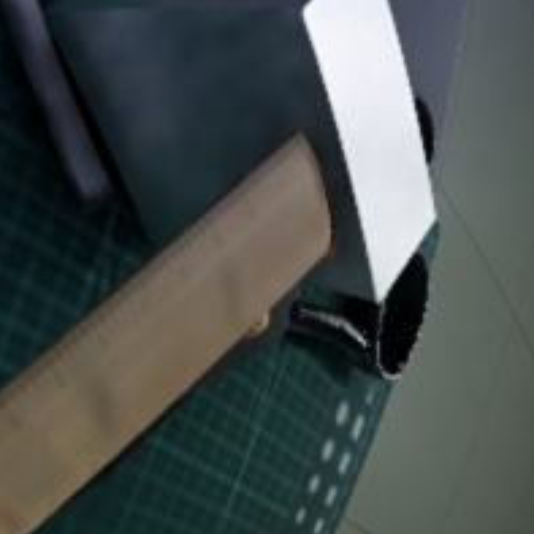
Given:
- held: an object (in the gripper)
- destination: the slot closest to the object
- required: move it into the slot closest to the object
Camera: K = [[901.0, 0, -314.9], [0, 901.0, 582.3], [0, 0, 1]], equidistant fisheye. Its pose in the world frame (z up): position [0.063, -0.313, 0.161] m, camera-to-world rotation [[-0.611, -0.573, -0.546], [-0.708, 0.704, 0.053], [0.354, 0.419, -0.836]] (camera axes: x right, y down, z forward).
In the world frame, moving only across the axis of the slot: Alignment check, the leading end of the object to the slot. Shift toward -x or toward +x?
-x
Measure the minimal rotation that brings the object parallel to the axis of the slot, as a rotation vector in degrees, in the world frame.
[4, 0, 3]
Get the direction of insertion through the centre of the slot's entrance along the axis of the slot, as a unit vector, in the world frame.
[0.00, -1.00, 0.00]
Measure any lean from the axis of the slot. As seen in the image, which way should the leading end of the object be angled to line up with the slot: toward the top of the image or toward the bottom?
top
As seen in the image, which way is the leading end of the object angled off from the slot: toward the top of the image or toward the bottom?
bottom
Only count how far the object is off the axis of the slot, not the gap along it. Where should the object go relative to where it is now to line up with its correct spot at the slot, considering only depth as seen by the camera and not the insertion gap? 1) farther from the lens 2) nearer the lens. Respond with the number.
1
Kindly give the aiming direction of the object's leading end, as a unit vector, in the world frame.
[-0.06, -1.00, 0.07]
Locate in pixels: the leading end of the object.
(319, 193)
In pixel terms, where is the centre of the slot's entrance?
(321, 197)
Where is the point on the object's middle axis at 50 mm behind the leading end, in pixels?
(160, 341)
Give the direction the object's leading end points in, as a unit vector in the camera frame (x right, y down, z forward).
[0.77, -0.64, -0.08]
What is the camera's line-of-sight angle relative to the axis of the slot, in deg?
47°
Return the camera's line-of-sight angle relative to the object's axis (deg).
48°
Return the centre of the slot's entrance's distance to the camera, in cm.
20.0 cm
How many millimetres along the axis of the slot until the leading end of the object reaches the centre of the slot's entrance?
10.1 mm
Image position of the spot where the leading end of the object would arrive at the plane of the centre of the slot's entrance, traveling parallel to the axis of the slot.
(340, 165)
